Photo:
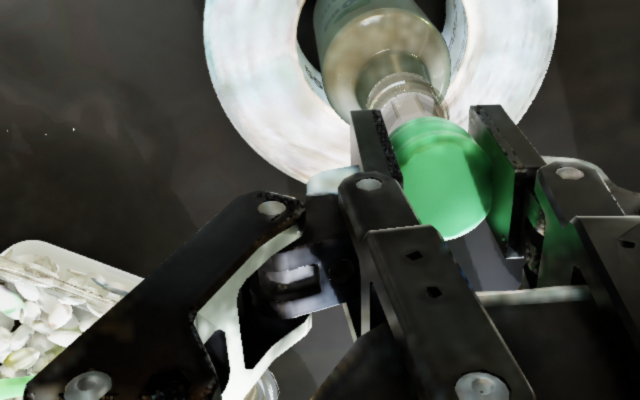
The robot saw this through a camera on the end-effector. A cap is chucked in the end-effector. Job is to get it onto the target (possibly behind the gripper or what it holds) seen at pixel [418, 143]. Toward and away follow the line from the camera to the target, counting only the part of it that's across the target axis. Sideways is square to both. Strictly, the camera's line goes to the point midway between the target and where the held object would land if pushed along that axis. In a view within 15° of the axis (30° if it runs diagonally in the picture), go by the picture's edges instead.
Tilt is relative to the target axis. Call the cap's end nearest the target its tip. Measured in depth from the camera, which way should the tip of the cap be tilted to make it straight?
Toward the camera
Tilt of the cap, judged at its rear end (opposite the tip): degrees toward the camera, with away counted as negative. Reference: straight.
5.8°
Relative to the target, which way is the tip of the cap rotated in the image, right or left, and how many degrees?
Left, 3.0 degrees
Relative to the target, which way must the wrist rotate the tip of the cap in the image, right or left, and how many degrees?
Right, 3.0 degrees
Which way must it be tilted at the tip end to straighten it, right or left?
right
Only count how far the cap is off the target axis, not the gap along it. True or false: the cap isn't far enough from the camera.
True
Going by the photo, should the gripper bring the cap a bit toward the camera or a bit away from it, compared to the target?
A bit away from the camera, 6.6 mm.
